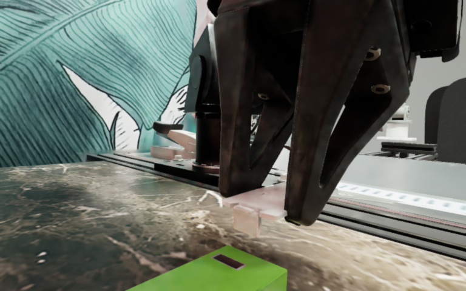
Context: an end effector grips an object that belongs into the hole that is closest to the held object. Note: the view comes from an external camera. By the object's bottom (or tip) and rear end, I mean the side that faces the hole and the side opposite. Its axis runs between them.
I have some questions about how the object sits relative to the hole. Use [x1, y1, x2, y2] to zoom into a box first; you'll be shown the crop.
[200, 180, 300, 280]
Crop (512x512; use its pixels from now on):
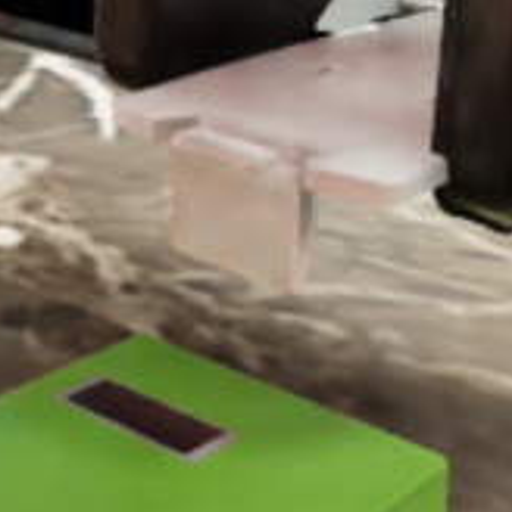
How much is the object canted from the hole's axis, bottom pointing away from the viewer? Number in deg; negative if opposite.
1
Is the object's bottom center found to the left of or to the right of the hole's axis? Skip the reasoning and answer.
right
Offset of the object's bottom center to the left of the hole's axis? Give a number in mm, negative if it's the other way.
-6
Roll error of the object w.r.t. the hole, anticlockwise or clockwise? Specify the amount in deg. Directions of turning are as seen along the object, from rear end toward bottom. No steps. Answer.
1° anticlockwise
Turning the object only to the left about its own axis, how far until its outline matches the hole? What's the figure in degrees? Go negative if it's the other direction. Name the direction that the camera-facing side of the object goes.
1
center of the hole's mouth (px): (143, 415)
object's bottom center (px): (236, 270)
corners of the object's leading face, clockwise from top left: (169, 252), (187, 245), (306, 289), (289, 297)
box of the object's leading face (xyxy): [169, 245, 306, 297]
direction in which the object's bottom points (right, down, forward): [-0.05, 0.99, 0.09]
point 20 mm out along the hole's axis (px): (153, 138)
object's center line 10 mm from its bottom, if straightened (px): (242, 130)
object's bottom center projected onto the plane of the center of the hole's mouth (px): (230, 422)
